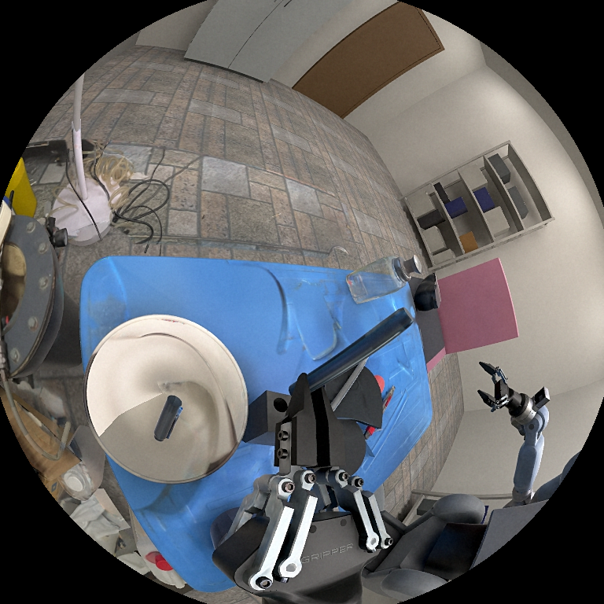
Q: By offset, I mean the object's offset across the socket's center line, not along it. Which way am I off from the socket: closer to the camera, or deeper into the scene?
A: Closer to the camera.
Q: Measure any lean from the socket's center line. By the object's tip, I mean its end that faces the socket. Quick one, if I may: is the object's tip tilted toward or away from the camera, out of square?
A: Toward
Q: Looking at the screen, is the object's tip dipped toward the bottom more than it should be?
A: No
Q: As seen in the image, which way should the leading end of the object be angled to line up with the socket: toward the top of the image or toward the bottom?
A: bottom
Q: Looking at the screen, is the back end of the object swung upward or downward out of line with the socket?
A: downward
